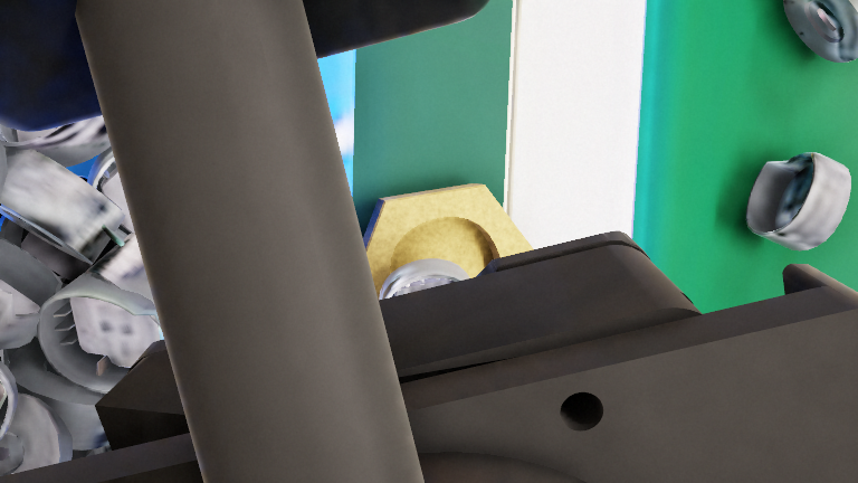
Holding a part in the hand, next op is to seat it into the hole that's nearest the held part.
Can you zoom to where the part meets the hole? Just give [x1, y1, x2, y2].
[230, 140, 570, 480]
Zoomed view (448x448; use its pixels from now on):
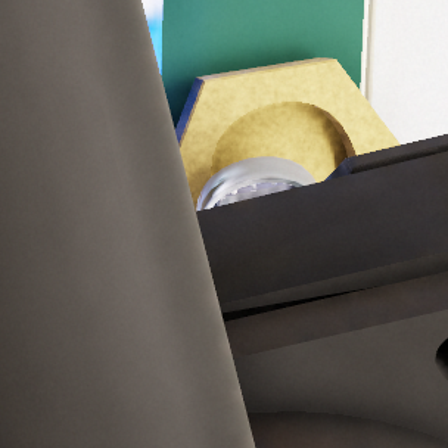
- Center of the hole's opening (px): (287,184)
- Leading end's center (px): (263,227)
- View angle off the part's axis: 21°
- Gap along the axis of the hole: 8.0 mm
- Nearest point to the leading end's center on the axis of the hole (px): (296,191)
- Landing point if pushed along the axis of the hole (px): (255,219)

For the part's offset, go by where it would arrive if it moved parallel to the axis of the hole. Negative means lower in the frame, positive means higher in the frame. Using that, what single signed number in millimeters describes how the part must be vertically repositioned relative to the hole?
+6.6 mm

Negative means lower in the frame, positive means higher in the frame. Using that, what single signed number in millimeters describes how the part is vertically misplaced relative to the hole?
-6.6 mm

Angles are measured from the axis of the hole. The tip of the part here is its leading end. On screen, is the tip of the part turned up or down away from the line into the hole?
up

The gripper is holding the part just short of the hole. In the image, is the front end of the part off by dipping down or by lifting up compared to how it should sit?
up

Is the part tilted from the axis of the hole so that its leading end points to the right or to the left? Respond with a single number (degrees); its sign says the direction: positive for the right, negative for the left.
+7

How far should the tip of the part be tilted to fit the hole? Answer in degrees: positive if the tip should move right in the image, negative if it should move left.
-7°

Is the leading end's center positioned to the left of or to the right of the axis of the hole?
Left

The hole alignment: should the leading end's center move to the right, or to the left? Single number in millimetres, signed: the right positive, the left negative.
+6.4
